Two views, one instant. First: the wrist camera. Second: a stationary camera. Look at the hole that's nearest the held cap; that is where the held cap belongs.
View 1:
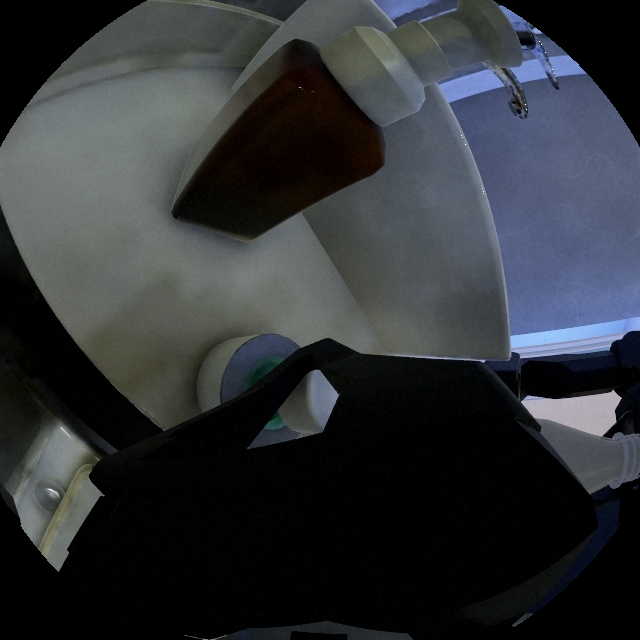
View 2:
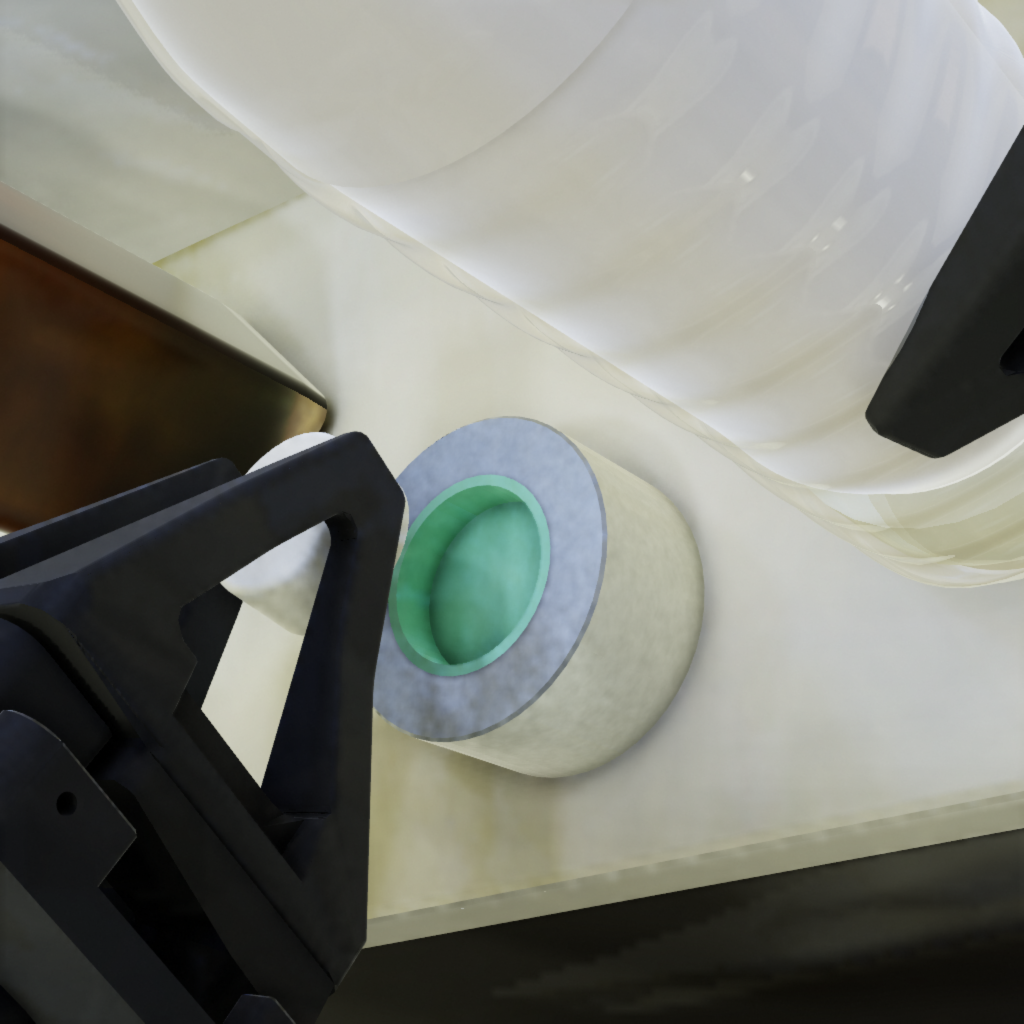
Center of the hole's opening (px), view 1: [275, 393]
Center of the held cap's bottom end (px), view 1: [301, 394]
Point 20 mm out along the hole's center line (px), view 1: [303, 397]
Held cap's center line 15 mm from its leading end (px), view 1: [333, 392]
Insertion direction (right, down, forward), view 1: [-0.74, 0.12, 0.66]
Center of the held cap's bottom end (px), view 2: [338, 553]
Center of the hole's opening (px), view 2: [466, 573]
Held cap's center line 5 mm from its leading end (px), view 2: [318, 538]
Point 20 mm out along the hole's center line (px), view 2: [389, 538]
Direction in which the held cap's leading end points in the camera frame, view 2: [0.60, 0.49, 0.63]
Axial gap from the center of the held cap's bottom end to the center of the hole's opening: 25.4 mm
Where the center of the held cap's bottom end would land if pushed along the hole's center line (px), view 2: [438, 596]
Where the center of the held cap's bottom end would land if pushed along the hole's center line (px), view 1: [264, 389]

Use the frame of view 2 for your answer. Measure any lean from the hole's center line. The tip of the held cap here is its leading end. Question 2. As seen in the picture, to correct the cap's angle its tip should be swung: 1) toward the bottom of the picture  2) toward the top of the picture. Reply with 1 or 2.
2

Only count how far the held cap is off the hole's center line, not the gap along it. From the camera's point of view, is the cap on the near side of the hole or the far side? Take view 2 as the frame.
The far side.

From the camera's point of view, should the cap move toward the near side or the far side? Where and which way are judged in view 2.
Toward the near side.

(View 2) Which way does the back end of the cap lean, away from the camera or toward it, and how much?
Away from the camera, 5 degrees.

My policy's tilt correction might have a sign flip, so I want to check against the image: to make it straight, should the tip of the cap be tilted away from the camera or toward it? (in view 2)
The tip should be tilted away from the camera.

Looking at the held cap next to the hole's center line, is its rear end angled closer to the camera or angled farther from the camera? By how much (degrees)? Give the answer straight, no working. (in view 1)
Farther, 6°
